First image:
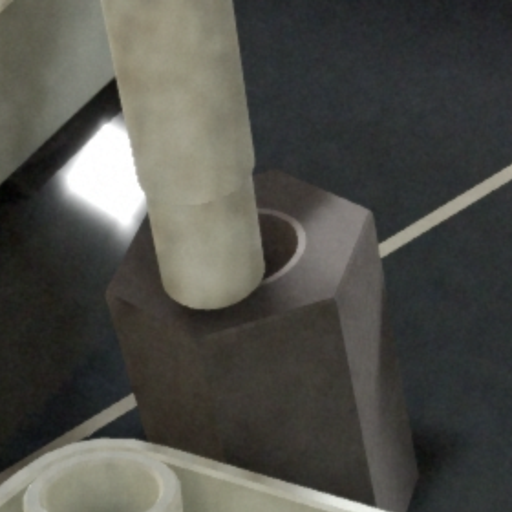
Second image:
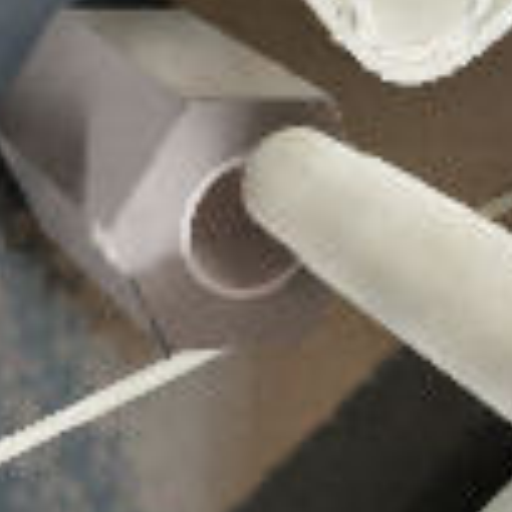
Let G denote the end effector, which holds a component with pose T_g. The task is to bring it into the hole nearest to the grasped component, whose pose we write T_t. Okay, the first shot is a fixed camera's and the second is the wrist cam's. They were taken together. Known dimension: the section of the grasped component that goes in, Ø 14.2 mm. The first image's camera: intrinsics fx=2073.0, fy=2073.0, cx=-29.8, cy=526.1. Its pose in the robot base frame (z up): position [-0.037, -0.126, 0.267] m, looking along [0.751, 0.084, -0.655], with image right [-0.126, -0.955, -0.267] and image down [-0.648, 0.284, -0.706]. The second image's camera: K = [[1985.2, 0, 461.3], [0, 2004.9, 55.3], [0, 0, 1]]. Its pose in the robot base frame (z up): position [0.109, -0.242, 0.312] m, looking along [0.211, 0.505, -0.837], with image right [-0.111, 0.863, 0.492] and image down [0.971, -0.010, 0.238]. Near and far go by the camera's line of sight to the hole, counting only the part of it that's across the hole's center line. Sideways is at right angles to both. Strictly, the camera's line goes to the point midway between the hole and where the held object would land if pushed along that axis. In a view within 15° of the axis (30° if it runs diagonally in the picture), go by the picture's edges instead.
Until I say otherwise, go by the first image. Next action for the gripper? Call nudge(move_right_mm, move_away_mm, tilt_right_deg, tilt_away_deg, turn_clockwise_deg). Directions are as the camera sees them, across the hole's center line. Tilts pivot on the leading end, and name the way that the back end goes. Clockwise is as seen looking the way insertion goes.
nudge(3.6, 6.1, -3, 2, 0)
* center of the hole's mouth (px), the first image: (237, 250)
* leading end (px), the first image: (214, 280)
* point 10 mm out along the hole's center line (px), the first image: (222, 186)
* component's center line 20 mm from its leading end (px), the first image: (192, 150)
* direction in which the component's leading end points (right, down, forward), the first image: [0.21, 0.69, 0.69]
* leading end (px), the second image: (290, 178)
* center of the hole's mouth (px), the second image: (251, 225)
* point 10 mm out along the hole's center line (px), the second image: (287, 253)
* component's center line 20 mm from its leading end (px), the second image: (360, 224)
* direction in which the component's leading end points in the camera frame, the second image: [-0.45, -0.19, 0.87]
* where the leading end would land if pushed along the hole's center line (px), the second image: (287, 176)
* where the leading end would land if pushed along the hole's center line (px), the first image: (215, 285)
